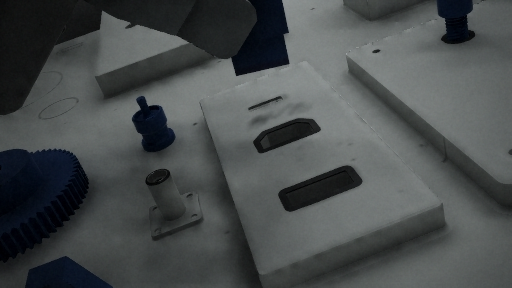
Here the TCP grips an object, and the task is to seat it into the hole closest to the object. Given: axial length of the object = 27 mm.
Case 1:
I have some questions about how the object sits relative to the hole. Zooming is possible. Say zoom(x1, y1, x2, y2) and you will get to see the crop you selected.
zoom(170, 0, 370, 200)
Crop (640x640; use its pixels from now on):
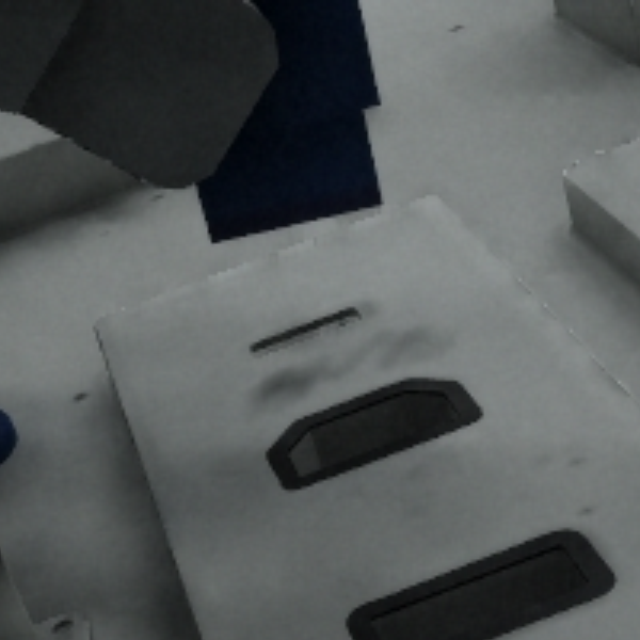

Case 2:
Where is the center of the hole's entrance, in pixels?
[368, 427]

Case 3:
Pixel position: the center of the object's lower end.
[295, 210]

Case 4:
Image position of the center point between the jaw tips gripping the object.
[212, 73]

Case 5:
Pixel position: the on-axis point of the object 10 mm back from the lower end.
[273, 119]

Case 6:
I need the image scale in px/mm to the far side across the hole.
4.5

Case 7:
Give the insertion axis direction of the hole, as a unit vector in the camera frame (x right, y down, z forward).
[0.28, 0.82, 0.50]

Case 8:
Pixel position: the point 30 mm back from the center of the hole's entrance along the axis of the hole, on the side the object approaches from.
[292, 180]

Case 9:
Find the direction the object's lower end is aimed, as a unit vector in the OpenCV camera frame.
[0.22, 0.84, 0.50]

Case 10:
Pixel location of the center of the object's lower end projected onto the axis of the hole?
[303, 214]

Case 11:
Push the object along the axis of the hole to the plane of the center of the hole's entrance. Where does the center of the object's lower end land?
[360, 421]

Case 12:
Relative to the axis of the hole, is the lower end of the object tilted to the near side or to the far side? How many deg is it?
Near side, 0.4 degrees

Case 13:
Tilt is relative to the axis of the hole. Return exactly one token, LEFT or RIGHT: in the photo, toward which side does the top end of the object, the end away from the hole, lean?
RIGHT

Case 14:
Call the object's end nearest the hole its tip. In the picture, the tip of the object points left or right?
left

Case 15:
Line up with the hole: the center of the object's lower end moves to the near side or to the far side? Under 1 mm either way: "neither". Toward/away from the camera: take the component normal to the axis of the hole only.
Near side
